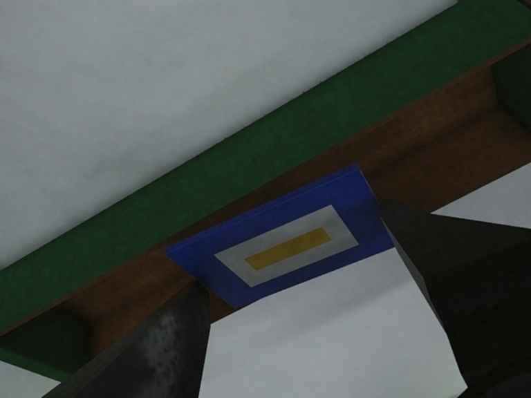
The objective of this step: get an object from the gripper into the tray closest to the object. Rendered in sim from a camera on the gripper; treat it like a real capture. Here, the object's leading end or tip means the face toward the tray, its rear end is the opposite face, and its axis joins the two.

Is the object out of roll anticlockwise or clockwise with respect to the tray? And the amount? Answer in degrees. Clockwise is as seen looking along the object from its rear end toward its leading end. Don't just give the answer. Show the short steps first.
Across its leading end, its midline runs from (202, 277) to (380, 203)
Matched to the tray, that would run from (201, 276) to (380, 204)
So it's rolled about 1° anticlockwise
Answer: Anticlockwise, 1°

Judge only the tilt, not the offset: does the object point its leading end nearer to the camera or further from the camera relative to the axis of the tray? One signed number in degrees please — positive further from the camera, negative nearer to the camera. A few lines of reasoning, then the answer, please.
If it were straight, the object would be seen about 53° from end-on
It's seen about 54° from end-on
Its rear end leans 54 - 53 = 1° further from the camera, so its leading end points nearer to the camera
Answer: -1

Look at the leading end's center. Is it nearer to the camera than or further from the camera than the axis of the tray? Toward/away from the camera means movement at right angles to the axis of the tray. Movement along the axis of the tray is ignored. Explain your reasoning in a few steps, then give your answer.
Leading end at (286, 242), tray at (266, 246)
Gap along the axis ≈ 7.8 mm
Pushed straight in, it lands at (280, 226)
Its miss has a component of 15.2 px nearer to the camera
Scale that way ≈ 1.66 px/mm
Offset = 15.2 / 1.66 = 9.2 mm
Answer: Nearer

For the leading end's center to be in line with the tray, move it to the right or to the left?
Left

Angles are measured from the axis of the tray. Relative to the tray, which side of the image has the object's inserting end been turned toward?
Right

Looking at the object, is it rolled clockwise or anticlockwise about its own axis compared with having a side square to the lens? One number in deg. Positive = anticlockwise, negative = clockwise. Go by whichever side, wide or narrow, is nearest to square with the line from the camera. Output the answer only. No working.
+20
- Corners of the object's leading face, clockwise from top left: (164, 247), (356, 162), (399, 238), (234, 302)
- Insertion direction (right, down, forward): [-0.24, -0.70, 0.67]
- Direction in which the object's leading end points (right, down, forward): [-0.11, -0.74, 0.67]
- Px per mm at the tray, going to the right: 2.7
